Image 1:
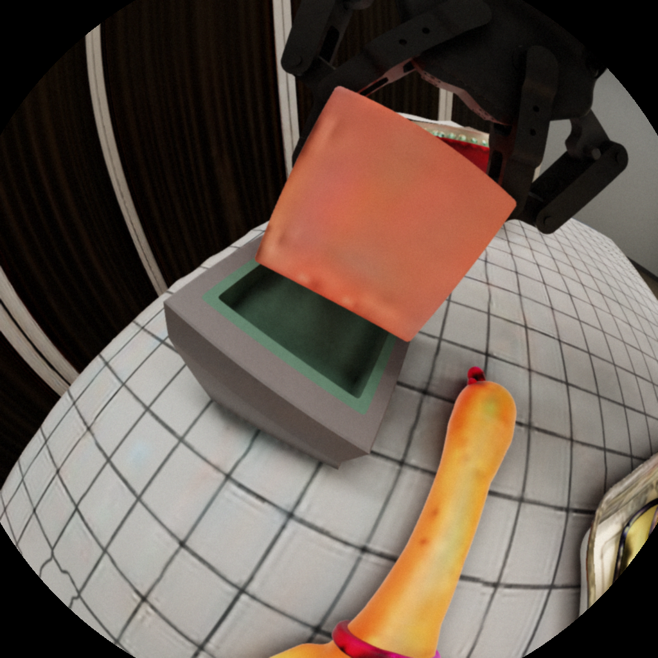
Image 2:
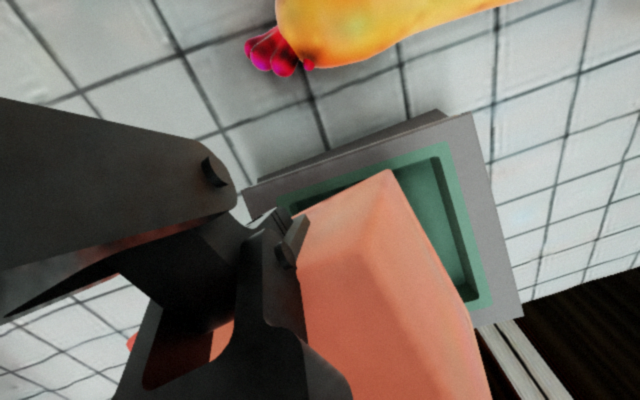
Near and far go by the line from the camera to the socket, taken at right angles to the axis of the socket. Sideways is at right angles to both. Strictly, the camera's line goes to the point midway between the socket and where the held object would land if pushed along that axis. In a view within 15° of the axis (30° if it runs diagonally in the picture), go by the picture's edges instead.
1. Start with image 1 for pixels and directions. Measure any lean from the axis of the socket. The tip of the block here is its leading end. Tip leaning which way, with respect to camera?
Toward the camera.
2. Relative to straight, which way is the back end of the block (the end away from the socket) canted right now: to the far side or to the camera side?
Far side
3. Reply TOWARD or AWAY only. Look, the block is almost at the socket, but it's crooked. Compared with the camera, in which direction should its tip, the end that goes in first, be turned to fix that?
AWAY
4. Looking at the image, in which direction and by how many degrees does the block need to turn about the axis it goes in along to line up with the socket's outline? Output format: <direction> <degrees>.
clockwise 11
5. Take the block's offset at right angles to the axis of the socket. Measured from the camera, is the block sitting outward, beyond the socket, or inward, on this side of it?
Outward
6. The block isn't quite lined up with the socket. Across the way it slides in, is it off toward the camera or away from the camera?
away
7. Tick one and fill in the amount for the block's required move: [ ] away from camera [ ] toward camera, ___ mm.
Toward camera, 15 mm
